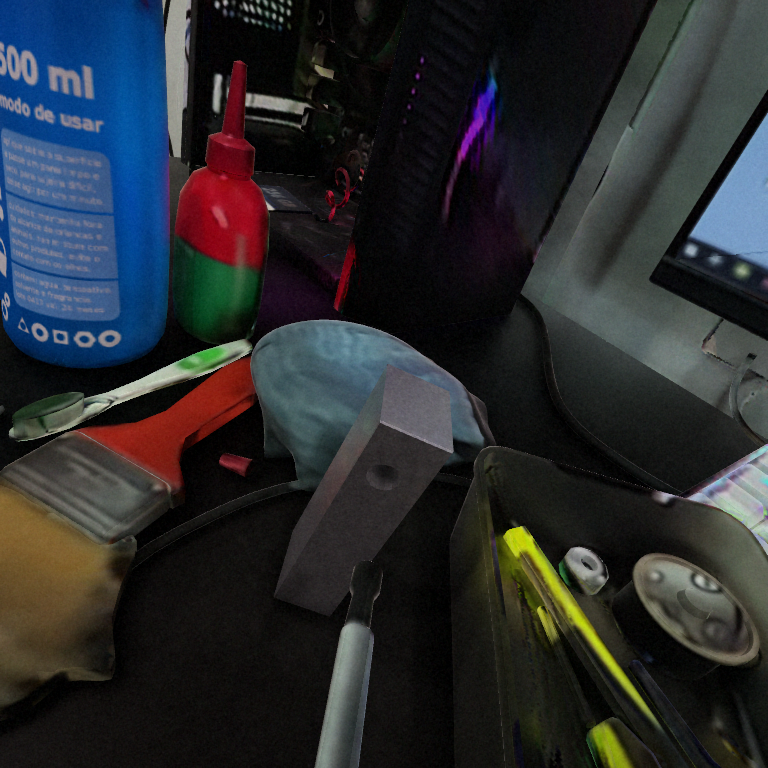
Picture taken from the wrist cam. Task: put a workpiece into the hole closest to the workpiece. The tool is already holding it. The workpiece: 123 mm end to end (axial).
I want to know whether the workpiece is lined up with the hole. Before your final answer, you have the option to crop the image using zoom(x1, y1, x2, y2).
zoom(220, 370, 600, 750)
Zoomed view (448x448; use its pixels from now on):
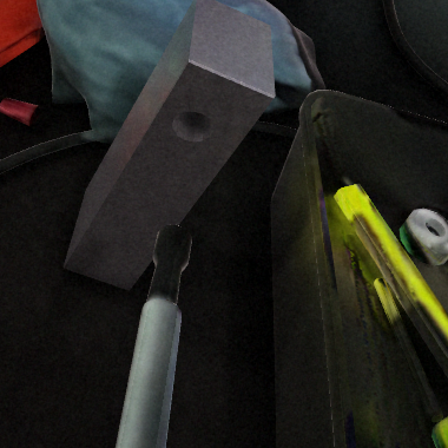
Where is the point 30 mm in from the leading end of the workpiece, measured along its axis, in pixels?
(144, 426)
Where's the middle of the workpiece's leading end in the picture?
(175, 235)
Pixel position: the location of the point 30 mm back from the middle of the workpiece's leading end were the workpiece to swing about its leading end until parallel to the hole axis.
(151, 439)
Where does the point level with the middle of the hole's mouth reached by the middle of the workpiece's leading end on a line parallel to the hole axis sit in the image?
(187, 126)
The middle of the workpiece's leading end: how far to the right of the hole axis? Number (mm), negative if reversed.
-1.1
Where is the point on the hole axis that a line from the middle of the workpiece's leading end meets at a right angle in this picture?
(181, 235)
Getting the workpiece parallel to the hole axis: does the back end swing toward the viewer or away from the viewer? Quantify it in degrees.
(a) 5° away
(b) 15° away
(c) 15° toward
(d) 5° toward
a
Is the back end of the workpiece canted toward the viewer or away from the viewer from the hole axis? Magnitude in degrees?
toward, 5°
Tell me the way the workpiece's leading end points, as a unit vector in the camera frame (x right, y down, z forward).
[0.10, -0.45, 0.89]
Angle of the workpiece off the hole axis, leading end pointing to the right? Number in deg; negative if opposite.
2
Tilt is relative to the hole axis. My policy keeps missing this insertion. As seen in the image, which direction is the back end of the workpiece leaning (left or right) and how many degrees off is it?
Left, 2 degrees
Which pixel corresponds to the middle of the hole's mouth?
(192, 127)
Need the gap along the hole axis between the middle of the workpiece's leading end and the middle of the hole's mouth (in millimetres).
26.4 mm
